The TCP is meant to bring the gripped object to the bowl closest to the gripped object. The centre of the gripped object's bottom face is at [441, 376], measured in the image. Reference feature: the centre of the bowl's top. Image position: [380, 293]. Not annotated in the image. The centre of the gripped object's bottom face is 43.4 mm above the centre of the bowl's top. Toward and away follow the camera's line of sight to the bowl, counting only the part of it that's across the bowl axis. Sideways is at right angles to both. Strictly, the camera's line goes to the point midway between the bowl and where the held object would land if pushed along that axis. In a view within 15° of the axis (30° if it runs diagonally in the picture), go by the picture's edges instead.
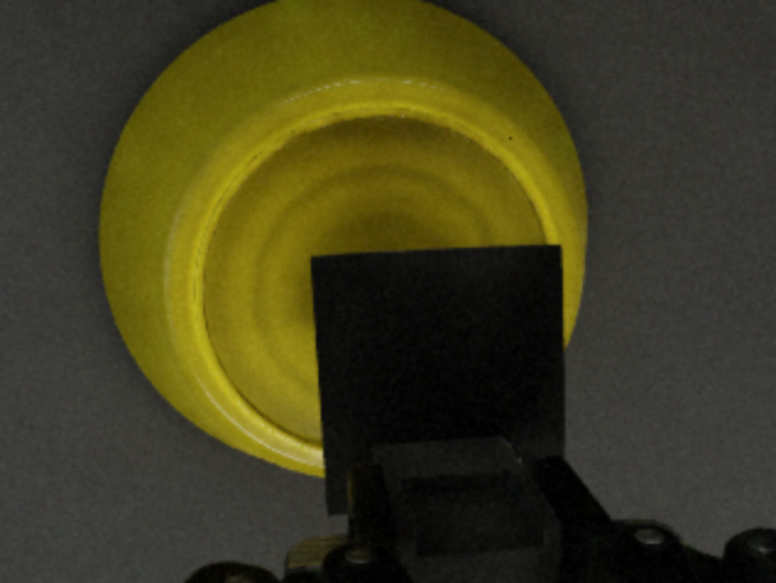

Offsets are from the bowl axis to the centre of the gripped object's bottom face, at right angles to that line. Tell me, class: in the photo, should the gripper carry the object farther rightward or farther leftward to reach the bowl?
It should carry it farther leftward.

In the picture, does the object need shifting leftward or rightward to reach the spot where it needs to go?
It needs shifting leftward.

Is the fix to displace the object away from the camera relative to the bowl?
No

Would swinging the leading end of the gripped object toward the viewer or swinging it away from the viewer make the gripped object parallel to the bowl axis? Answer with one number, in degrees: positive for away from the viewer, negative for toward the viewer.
-8

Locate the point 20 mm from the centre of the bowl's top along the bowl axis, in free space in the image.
[393, 315]

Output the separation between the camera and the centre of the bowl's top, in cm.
23.2 cm

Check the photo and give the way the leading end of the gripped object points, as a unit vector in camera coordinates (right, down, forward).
[-0.03, -0.31, 0.95]

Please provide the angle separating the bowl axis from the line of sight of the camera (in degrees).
19 deg

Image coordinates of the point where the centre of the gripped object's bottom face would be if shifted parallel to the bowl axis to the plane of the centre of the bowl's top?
[407, 319]

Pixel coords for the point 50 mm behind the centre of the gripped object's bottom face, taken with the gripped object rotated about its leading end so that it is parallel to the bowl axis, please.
[500, 480]
